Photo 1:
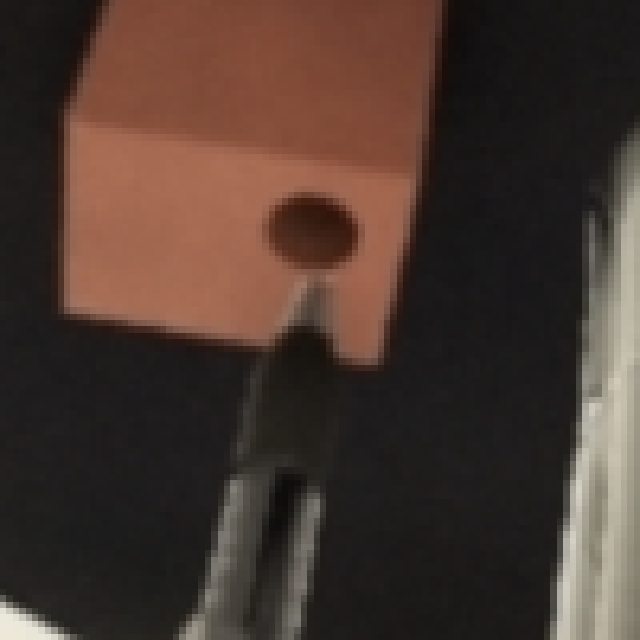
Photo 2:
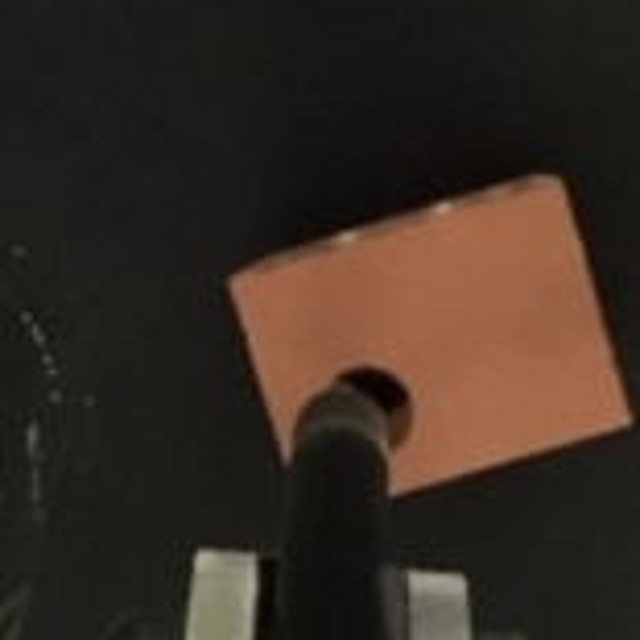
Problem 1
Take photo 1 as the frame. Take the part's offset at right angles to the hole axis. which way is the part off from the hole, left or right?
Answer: right
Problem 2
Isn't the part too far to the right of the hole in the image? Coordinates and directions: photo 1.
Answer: Yes
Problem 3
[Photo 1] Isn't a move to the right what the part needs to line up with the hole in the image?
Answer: No
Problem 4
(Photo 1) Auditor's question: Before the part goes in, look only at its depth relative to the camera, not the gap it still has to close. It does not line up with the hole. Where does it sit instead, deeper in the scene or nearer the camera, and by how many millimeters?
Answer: Deeper in the scene, 3.7 mm
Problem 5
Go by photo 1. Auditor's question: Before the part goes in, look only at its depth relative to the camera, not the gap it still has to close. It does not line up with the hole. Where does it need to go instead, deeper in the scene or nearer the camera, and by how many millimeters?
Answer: Nearer the camera, 3.7 mm
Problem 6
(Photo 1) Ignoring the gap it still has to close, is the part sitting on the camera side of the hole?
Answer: No
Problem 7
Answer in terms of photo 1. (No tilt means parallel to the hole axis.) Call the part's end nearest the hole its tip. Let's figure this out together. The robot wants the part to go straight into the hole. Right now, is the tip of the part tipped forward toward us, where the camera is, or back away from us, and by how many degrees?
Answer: Back away from us, 5 degrees.
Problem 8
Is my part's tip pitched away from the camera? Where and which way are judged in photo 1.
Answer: Yes.
